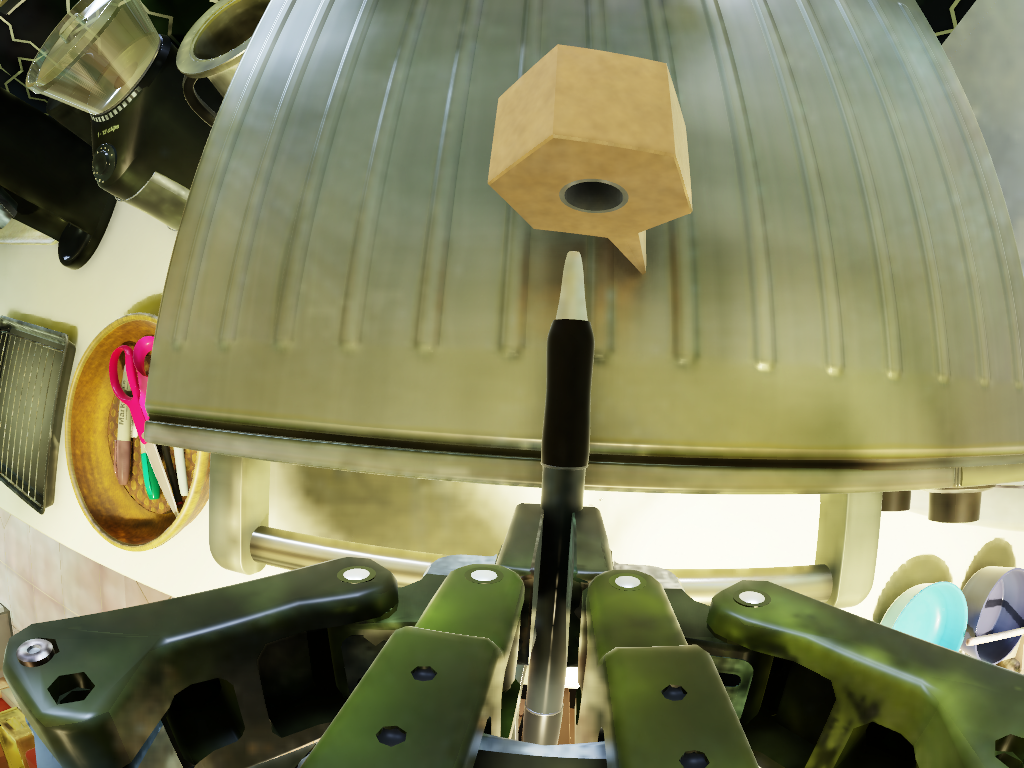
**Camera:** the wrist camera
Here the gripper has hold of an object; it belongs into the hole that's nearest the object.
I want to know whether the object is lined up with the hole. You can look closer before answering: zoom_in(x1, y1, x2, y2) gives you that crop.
zoom_in(470, 110, 790, 430)
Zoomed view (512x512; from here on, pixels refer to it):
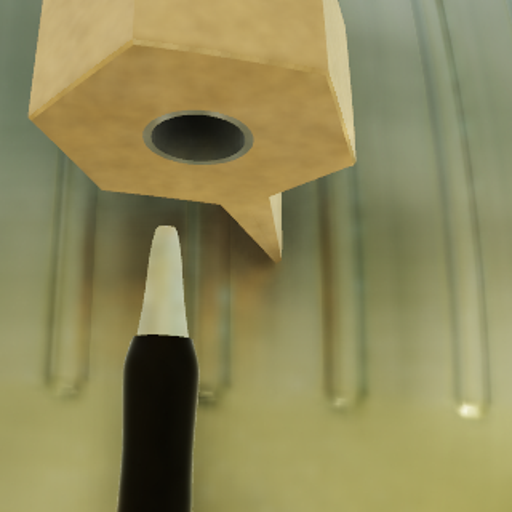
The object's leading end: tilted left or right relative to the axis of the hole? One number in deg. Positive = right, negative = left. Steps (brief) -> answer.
Leading end at (166, 227)
30 mm back along its center line: (158, 437)
If it were straight, that would be at (154, 434)
The difference has a component of 3.6 px right
At about 7.28 px/mm, that's 3.6 / 7.28 = 0.5 mm
Its rear end leans asin(0.5 / 30) = 1° that way, so its leading end points left
Answer: -1
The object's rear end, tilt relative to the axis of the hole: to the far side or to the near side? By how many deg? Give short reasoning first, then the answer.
If it were straight, the object would be seen about 66° from end-on
It's seen about 75° from end-on
Its rear end leans 75 - 66 = 9° to the far side, so its leading end points to the near side
Answer: 9° to the far side
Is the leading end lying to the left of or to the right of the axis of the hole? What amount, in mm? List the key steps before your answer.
Leading end at (166, 227), hole at (198, 139)
Gap along the axis ≈ 15.2 mm
Pushed straight in, it lands at (170, 136)
Its miss has a component of 27.8 px left
Scale that way ≈ 6.66 px/mm
Offset = 27.8 / 6.66 = 4.2 mm
Answer: 4.2 mm left
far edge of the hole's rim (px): (196, 161)
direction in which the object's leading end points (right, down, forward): [0.05, -1.00, -0.02]
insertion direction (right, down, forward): [0.08, -0.99, 0.13]
